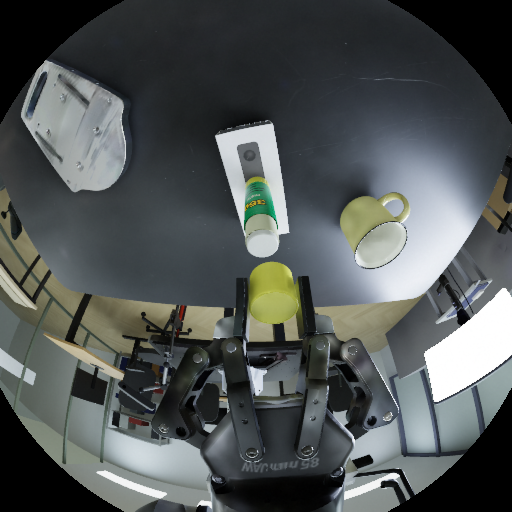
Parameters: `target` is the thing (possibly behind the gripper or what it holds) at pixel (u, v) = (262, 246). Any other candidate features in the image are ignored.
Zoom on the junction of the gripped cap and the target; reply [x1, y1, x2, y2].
[200, 190, 350, 340]
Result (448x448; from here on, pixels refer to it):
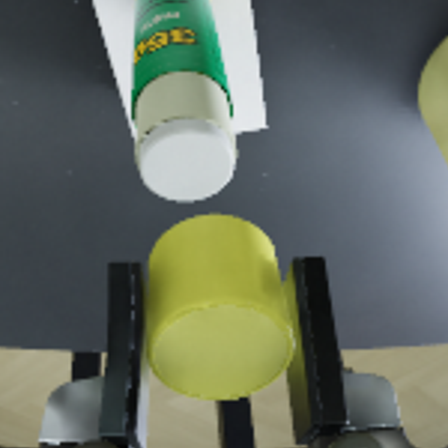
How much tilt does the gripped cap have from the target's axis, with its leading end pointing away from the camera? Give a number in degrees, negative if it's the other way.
13
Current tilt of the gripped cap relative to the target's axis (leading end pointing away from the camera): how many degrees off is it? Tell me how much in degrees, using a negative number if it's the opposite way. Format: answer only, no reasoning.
13
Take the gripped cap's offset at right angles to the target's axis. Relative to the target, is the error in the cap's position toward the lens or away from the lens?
Away from the lens
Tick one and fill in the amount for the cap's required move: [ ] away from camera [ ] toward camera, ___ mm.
Toward camera, 8.1 mm
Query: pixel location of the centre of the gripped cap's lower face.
(212, 267)
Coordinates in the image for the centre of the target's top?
(187, 168)
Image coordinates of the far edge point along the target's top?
(191, 202)
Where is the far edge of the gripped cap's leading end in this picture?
(216, 313)
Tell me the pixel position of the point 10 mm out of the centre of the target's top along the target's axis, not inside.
(189, 195)
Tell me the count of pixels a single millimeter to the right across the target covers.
3.8
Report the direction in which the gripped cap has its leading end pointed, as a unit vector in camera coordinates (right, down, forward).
[0.00, -0.52, 0.85]
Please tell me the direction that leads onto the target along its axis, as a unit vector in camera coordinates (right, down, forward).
[-0.03, -0.69, 0.72]
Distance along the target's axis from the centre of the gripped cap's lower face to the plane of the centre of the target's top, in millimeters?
26.9 mm
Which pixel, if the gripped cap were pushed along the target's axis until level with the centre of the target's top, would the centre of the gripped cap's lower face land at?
(203, 189)
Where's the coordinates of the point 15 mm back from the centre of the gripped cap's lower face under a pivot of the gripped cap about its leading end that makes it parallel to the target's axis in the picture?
(217, 319)
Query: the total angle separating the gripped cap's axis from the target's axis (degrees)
13
